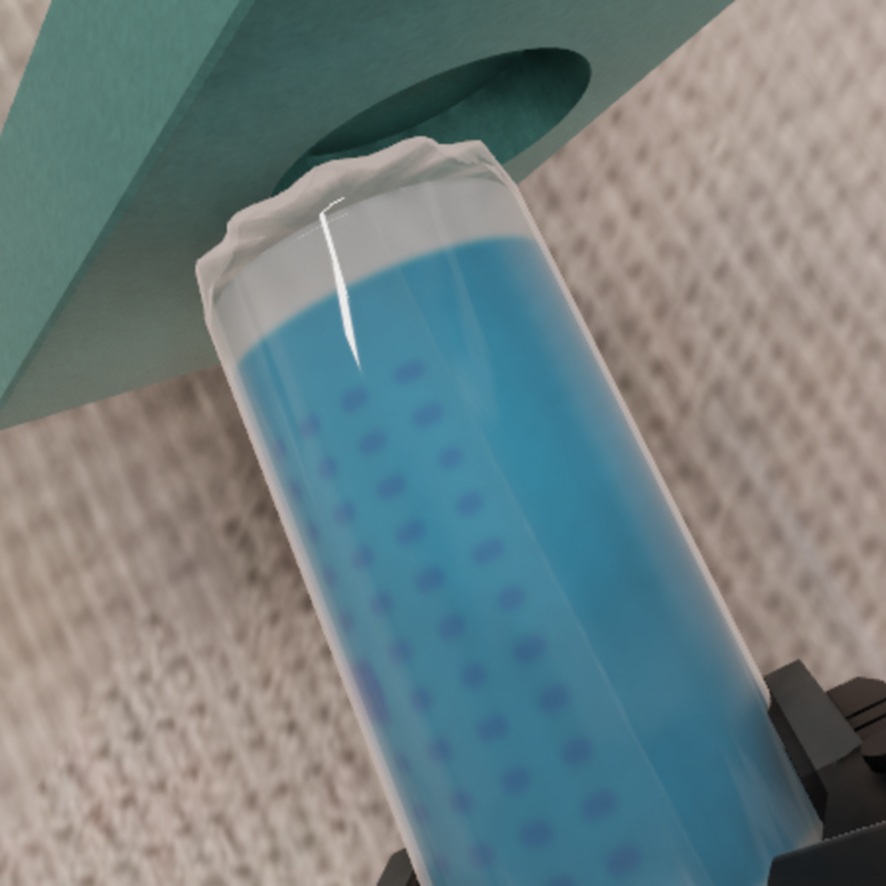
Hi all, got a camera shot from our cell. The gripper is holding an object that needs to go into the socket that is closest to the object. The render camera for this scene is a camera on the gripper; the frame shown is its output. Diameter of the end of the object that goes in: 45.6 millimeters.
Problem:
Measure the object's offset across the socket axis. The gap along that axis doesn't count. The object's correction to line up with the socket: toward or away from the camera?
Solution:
Toward
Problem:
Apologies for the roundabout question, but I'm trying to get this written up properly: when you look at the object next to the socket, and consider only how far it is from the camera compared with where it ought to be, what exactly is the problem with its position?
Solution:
It's too far from the camera
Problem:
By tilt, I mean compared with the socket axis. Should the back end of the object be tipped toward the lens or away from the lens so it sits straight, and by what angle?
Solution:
Away from the lens, 5°
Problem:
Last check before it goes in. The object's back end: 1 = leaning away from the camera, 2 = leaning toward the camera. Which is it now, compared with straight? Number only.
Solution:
2
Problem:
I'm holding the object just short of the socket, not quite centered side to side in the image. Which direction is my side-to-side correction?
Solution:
Rightward.
